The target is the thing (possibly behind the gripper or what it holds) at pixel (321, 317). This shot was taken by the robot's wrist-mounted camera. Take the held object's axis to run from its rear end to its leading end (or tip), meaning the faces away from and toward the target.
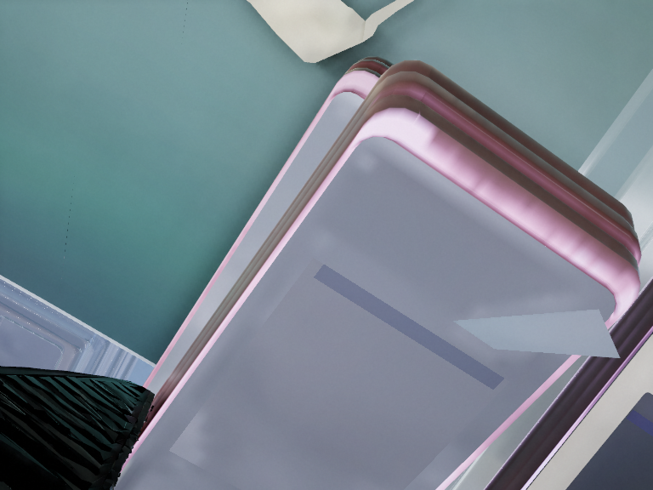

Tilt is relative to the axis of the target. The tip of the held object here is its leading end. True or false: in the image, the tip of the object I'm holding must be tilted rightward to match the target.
True
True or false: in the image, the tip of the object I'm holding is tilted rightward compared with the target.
False
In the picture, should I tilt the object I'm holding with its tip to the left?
No
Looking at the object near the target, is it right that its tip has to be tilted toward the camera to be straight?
No
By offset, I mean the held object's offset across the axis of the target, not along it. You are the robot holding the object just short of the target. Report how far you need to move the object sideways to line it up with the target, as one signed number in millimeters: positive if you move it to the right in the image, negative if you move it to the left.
-7.1 mm
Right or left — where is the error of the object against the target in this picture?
Right
